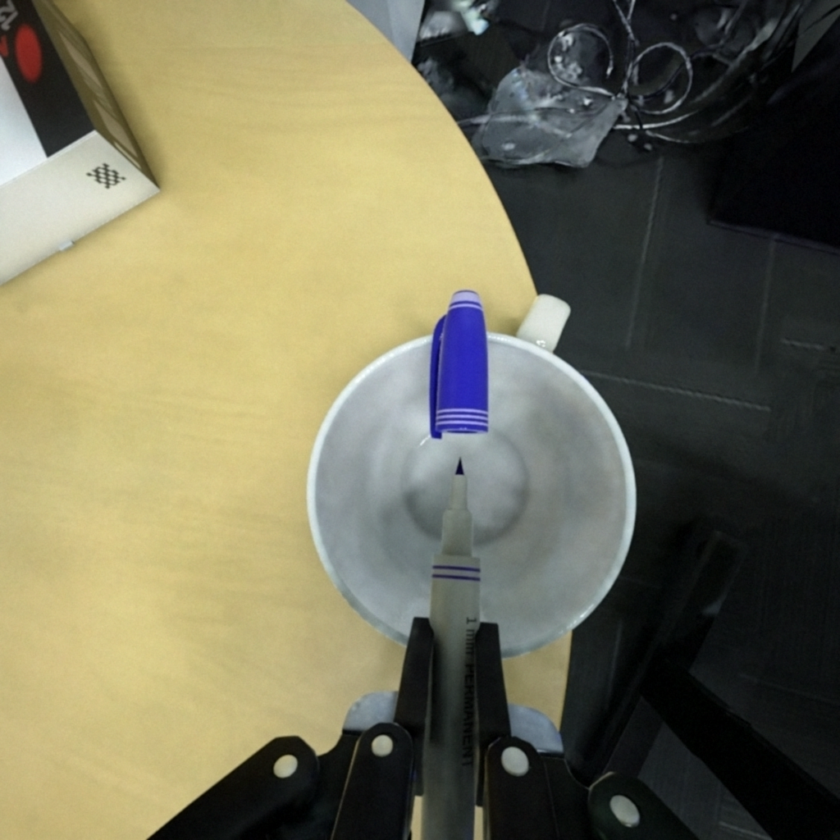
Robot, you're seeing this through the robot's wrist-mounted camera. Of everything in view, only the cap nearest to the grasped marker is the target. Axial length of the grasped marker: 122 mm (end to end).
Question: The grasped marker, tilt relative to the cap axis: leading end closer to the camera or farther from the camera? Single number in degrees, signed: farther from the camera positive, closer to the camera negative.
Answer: 16

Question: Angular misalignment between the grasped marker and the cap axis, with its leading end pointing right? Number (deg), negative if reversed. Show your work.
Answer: Leading end at [460, 455]
50 mm back along its center line: [455, 607]
If it were straight, that would be at [456, 600]
The difference has a component of 1.2 px left
At about 3.05 px/mm, that's 1.2 / 3.05 = 0.4 mm
Its back end leans asin(0.4 / 50) = 0° that way
Answer: 0
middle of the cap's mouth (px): [461, 431]
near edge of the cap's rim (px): [461, 430]
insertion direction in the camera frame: [0.04, -0.99, 0.12]
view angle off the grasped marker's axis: 72°
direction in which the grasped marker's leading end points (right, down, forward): [0.07, -0.92, 0.38]
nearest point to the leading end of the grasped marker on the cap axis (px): [461, 454]
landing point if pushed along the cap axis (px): [460, 433]
